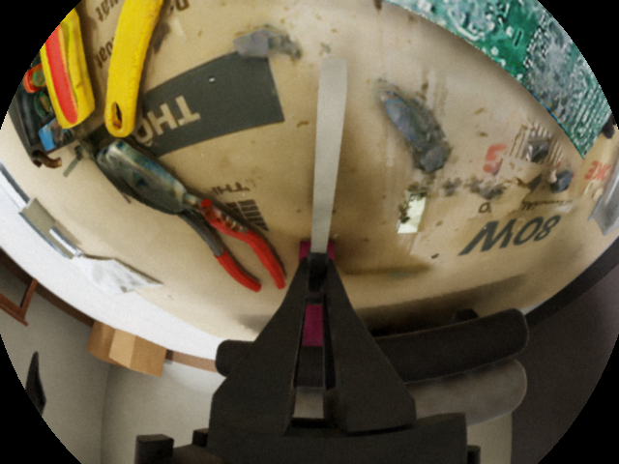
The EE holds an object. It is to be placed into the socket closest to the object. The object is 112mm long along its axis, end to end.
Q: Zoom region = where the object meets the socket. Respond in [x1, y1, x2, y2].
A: [260, 230, 360, 330]
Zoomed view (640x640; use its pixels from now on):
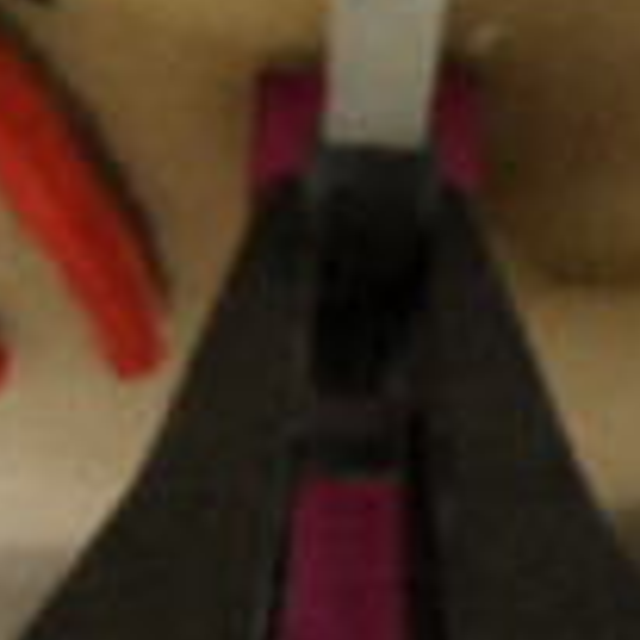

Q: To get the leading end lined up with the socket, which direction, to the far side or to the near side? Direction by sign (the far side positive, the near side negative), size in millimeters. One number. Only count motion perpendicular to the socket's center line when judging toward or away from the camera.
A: 2

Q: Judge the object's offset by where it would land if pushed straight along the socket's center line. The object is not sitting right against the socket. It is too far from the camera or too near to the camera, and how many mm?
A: Too near to the camera, by 2 mm.

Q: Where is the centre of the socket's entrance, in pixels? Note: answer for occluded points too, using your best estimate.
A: [344, 429]

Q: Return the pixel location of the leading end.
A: [350, 371]

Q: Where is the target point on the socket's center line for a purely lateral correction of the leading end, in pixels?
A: [350, 350]

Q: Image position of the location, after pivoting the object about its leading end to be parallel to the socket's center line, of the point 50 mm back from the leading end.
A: [374, 23]

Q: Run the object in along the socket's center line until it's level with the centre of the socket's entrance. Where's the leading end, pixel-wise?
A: [344, 449]

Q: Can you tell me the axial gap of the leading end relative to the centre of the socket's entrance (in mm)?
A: 19 mm

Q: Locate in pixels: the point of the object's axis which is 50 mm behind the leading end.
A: [385, 25]

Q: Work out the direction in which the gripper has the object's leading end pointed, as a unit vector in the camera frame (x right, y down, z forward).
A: [-0.02, 0.63, 0.78]
